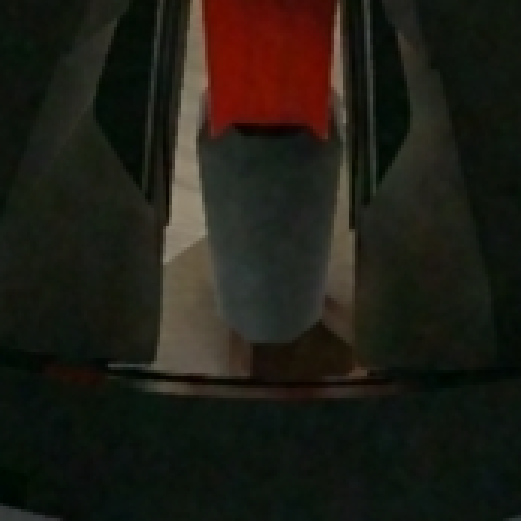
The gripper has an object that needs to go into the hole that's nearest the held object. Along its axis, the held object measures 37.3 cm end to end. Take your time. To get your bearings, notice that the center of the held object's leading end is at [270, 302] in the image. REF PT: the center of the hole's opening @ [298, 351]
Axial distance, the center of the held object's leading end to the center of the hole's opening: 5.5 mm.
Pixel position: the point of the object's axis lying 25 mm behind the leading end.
[270, 263]
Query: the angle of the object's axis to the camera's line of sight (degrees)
22.4
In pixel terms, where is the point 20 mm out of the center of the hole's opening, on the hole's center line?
[295, 336]
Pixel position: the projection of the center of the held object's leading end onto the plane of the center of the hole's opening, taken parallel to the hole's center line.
[271, 306]
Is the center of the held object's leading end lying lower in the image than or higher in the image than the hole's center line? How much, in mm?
13 mm higher
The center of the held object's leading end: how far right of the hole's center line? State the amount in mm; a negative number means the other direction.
-6
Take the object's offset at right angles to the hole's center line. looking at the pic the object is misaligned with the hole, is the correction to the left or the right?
to the right
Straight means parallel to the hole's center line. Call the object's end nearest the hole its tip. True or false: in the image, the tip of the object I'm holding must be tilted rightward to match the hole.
True
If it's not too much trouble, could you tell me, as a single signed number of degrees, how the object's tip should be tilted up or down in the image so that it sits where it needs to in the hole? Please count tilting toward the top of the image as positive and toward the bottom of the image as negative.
+8.0°
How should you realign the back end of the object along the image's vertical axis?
Tilt it down
